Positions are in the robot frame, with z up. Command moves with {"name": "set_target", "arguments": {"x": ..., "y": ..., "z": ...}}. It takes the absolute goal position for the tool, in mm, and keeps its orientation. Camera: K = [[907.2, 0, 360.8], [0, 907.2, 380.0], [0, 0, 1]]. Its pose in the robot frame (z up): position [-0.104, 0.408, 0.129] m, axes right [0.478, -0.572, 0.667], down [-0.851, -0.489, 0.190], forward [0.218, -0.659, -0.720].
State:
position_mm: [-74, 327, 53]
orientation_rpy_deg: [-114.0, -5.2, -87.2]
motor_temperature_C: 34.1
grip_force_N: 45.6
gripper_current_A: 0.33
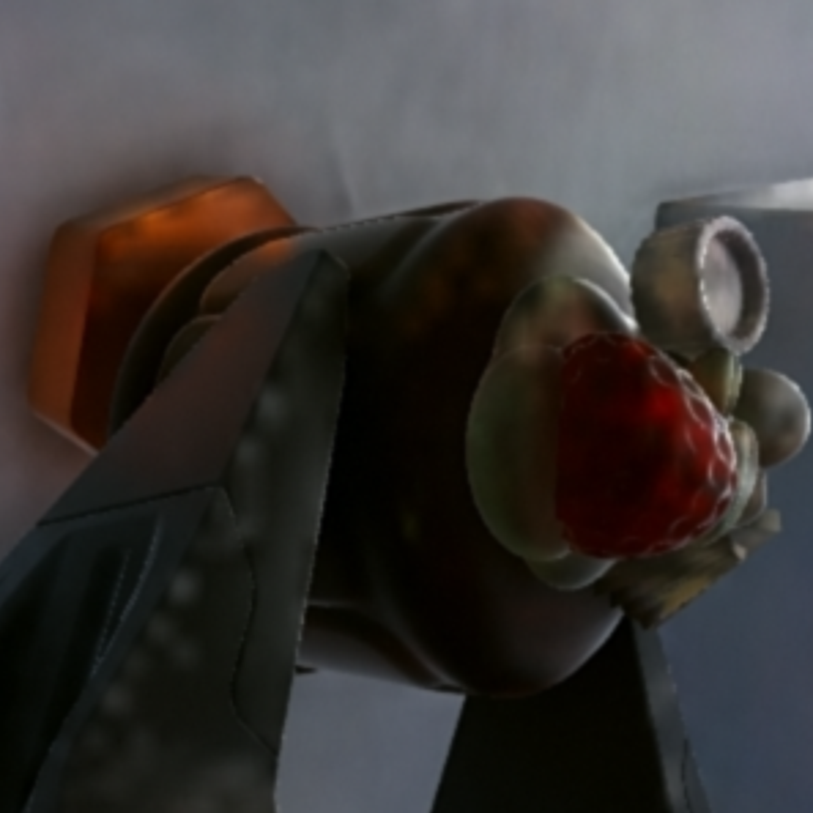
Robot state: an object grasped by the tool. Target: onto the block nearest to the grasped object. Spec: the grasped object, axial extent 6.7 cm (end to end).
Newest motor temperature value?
34.1 C
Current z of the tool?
53
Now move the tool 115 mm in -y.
{"name": "set_target", "arguments": {"x": -74, "y": 212, "z": 53}}
